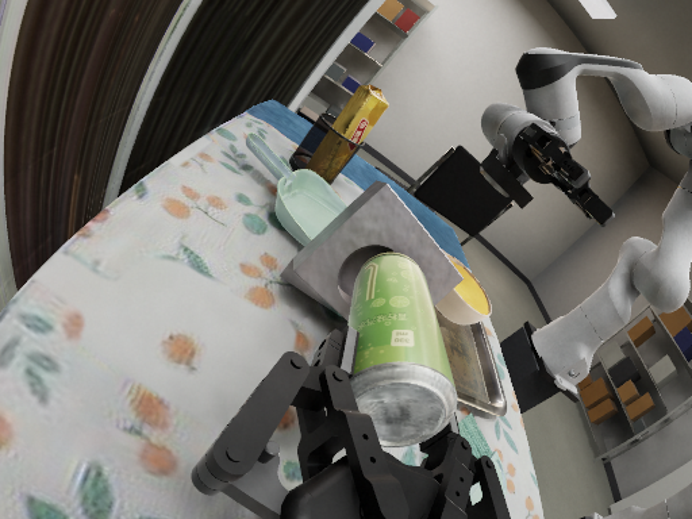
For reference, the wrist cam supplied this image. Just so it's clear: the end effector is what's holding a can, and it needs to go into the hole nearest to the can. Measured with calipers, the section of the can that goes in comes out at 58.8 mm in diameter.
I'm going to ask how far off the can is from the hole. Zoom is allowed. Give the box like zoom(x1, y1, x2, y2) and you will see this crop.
zoom(270, 170, 610, 510)
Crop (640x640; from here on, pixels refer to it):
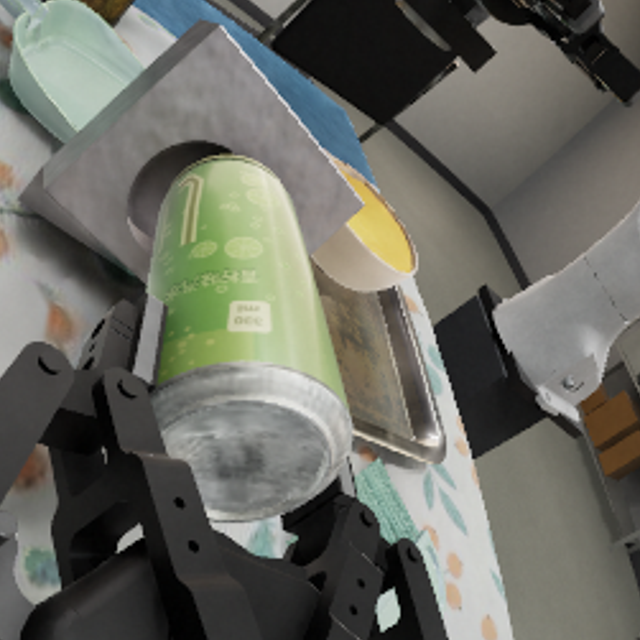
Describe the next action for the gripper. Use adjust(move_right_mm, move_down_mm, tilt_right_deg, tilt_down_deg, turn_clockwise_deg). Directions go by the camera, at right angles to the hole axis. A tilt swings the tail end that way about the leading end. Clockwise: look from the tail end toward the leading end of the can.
adjust(-12.6, -1.1, 14, -3, 0)
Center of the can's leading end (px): (226, 214)
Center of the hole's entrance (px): (193, 205)
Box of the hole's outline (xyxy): [127, 140, 256, 265]
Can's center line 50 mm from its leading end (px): (229, 272)
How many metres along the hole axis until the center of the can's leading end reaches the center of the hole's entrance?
Unclear at this size: probably 0.0000 to 0.0190 m. A closer look would settle it.
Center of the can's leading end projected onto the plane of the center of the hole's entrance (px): (220, 206)
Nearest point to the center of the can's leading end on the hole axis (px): (198, 213)
